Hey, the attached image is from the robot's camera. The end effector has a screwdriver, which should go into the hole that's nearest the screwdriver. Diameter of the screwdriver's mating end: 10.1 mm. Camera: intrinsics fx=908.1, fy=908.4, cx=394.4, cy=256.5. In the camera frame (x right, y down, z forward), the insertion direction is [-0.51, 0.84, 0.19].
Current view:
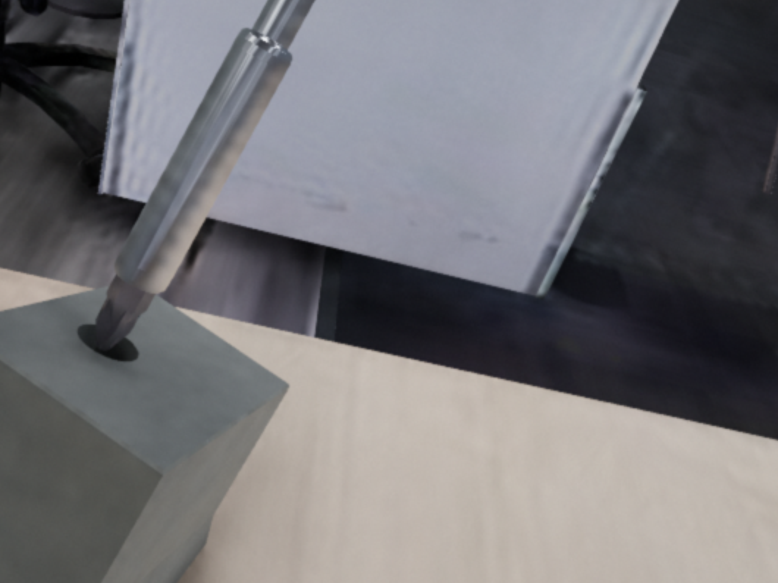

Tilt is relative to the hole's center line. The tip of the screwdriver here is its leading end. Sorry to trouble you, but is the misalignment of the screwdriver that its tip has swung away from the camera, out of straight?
No
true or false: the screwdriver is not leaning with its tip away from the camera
true
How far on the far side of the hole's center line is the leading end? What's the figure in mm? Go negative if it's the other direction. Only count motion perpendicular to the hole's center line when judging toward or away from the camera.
-6
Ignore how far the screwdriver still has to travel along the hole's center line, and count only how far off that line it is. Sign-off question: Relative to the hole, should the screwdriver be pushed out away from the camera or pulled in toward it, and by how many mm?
Out away from the camera, 6 mm
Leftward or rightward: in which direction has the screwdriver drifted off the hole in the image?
Leftward
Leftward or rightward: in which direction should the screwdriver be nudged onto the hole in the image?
Rightward
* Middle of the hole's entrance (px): (108, 342)
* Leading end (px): (101, 347)
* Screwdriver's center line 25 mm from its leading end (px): (168, 225)
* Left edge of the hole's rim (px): (77, 328)
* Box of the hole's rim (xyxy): [77, 324, 138, 361]
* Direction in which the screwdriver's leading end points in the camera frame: [-0.50, 0.86, 0.10]
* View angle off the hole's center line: 66 degrees
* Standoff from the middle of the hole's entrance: 1 mm
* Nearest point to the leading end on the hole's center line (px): (111, 336)
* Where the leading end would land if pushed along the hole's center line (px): (98, 353)
